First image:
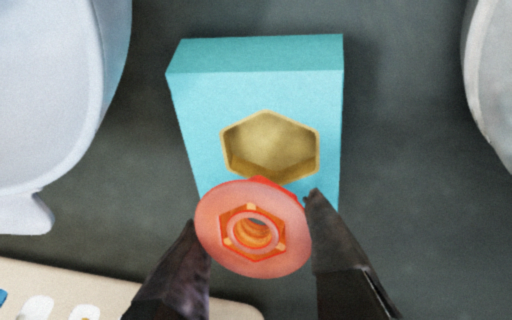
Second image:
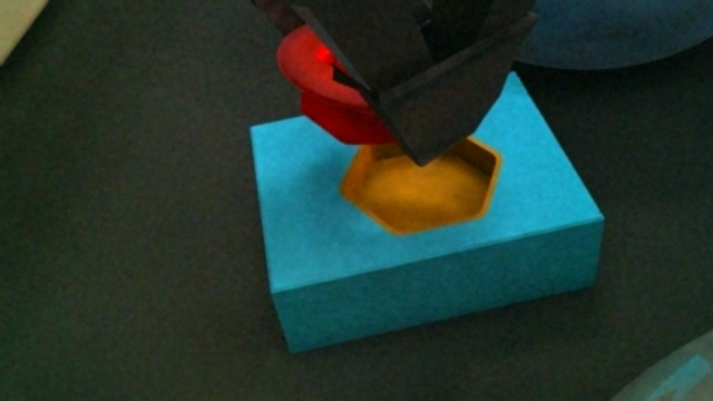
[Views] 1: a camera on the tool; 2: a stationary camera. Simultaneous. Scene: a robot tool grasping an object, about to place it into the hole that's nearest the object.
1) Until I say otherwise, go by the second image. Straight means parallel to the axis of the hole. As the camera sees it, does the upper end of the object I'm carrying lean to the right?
Yes
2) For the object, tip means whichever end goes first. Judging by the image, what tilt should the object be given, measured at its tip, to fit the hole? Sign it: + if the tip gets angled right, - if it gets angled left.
13°
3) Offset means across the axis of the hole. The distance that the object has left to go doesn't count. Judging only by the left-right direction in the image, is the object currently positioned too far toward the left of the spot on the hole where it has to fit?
Yes
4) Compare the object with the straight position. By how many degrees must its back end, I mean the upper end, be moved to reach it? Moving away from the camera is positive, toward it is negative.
-7°
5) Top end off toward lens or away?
away
